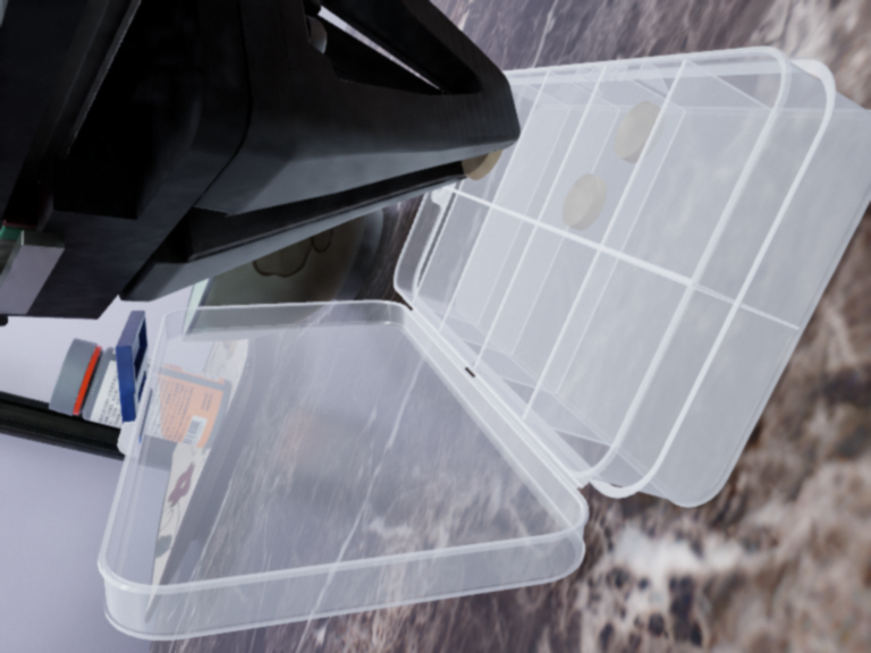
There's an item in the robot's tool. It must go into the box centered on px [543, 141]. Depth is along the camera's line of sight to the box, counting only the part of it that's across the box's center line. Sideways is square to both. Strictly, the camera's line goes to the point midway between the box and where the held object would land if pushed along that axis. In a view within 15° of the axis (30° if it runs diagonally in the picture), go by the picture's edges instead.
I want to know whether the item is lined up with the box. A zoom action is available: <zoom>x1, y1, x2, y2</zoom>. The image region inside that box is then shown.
<zoom>320, 0, 660, 340</zoom>
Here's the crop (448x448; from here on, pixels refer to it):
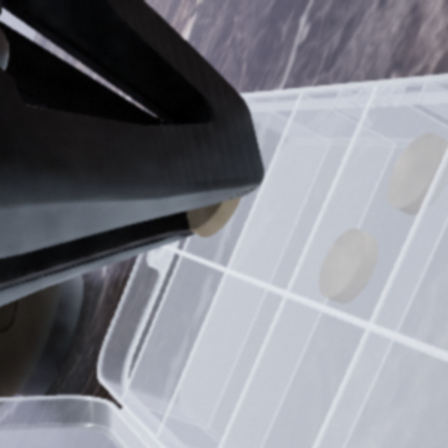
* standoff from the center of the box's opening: 3.5 mm
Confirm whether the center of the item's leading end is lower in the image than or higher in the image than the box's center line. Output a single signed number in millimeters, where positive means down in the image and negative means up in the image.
+7.6
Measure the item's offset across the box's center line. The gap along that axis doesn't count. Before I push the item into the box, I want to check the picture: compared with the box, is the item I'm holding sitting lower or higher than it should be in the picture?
lower
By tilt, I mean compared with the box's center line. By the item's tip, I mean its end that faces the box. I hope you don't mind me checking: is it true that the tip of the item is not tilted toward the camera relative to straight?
Yes
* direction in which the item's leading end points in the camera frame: [0.79, 0.37, 0.49]
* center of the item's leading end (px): [226, 209]
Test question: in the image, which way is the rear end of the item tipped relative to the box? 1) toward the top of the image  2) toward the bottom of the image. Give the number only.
1
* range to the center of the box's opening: 15.5 cm
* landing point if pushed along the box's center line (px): [243, 217]
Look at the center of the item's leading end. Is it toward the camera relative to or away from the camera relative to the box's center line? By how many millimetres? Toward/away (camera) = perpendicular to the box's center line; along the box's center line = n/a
14.0 mm away
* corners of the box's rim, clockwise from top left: [301, 93], [373, 87], [286, 290], [228, 268]
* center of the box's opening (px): [294, 186]
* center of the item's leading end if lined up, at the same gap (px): [275, 177]
